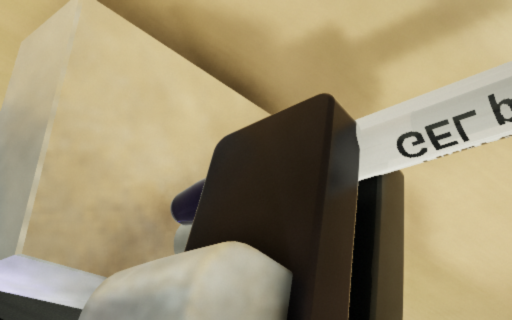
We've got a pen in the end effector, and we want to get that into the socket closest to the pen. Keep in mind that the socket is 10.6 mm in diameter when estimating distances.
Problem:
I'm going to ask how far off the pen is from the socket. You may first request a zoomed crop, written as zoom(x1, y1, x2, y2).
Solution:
zoom(100, 110, 300, 310)
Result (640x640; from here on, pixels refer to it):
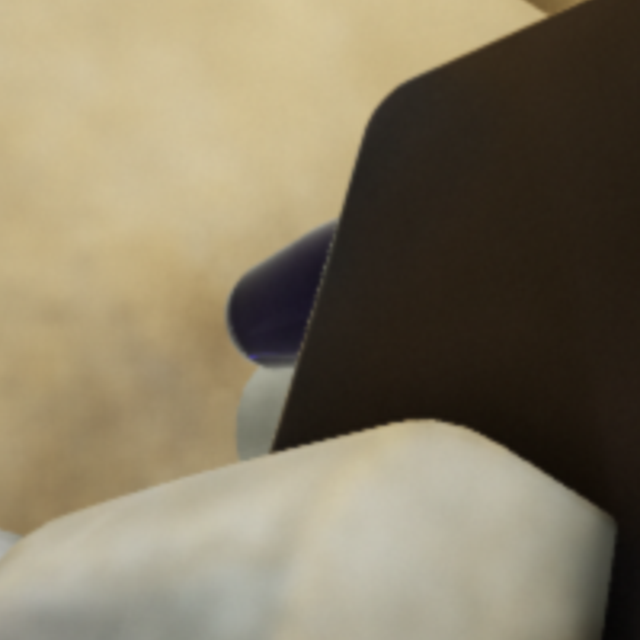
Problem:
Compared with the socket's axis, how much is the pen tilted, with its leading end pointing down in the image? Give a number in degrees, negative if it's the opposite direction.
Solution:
0
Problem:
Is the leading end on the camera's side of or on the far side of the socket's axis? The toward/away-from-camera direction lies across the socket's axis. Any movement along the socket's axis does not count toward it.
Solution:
camera's side
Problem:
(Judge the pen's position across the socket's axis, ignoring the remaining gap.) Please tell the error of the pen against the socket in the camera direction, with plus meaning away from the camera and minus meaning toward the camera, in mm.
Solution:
-3.6 mm
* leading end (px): (251, 324)
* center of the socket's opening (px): (306, 444)
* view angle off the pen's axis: 45°
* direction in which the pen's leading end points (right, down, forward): [-0.76, 0.28, 0.59]
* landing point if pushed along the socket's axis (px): (225, 334)
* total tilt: 1°
